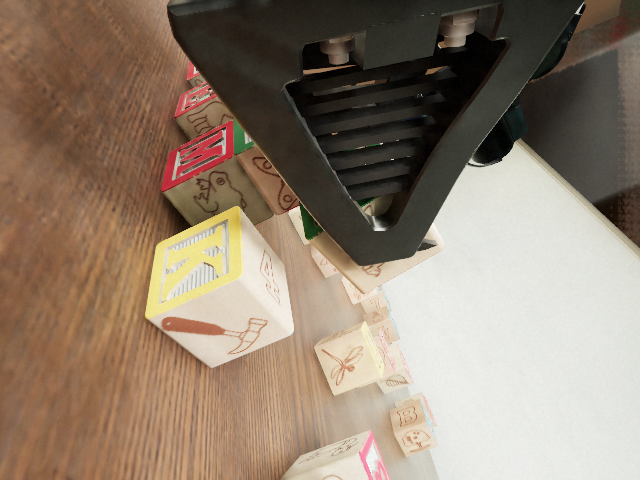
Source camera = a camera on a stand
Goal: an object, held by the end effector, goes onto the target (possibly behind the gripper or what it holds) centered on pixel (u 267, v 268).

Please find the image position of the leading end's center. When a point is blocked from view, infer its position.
(327, 238)

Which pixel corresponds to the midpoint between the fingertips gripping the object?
(365, 221)

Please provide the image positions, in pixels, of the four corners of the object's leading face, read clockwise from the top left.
(294, 182), (344, 236), (361, 296), (305, 241)

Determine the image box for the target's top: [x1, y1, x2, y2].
[239, 203, 295, 334]

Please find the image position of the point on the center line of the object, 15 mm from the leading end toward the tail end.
(367, 213)

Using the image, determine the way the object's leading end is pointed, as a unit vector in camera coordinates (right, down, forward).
[-0.81, 0.51, 0.28]

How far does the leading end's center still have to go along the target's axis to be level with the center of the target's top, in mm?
18.7 mm

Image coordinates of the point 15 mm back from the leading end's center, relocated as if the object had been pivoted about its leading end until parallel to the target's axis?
(371, 218)

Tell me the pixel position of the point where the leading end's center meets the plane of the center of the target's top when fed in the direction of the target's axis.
(274, 262)

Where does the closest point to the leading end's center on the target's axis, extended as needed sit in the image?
(324, 242)

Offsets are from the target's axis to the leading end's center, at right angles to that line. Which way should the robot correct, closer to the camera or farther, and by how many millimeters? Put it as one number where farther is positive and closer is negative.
-10.5 mm

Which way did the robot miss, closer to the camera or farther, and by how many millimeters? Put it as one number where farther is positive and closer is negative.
+10.5 mm

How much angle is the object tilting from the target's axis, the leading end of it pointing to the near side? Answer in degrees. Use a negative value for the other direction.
-8

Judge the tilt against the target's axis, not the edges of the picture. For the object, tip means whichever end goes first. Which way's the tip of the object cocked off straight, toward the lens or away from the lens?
Away

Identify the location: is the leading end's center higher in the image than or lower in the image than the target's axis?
Higher

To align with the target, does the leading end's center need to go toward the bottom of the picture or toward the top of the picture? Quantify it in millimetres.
0.8 mm down

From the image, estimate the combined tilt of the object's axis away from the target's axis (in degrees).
11
